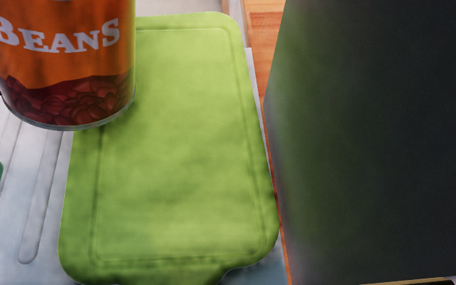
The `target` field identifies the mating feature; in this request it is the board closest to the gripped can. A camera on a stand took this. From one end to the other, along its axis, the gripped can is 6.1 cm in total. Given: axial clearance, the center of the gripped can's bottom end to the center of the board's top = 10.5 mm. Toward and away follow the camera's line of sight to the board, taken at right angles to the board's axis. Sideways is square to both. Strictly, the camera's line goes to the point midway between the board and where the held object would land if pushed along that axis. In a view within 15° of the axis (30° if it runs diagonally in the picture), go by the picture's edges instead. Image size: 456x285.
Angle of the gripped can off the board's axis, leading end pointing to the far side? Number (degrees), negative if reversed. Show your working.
If it were straight, the gripped can would be seen about 45° from end-on
It's seen about 48° from end-on
Its top leans 48 - 45 = 3° to the far side, so its leading end points to the near side
So: -3
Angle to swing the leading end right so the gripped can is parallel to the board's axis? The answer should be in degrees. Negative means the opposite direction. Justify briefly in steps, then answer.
Leading end at [73, 86]
30 mm back along its center line: [59, 10]
If it were straight, that would be at [28, 19]
The difference has a component of 31.7 px right
At about 3.67 px/mm, that's 31.7 / 3.67 = 8.6 mm
Its top leans asin(8.6 / 30) = 17° that way, so its leading end points left
So: 17
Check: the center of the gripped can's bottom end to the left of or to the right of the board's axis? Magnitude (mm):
Left, 26.6 mm
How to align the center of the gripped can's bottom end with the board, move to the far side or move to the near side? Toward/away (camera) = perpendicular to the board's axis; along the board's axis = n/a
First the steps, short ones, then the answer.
Leading end at [73, 86], board at [168, 119]
Gap along the axis ≈ 10.5 mm
Pushed straight on, it lands at [84, 103]
Its miss has a component of 47.0 px to the far side
Scale that way ≈ 2.02 px/mm
Offset = 47.0 / 2.02 = 23.3 mm
So: Near side
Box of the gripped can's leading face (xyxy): [1, 50, 135, 132]
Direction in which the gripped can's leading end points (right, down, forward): [-0.25, 0.62, 0.75]
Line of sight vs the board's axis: 34°
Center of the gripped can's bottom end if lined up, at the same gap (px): [164, 103]
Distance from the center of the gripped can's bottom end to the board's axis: 35.3 mm
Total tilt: 17°
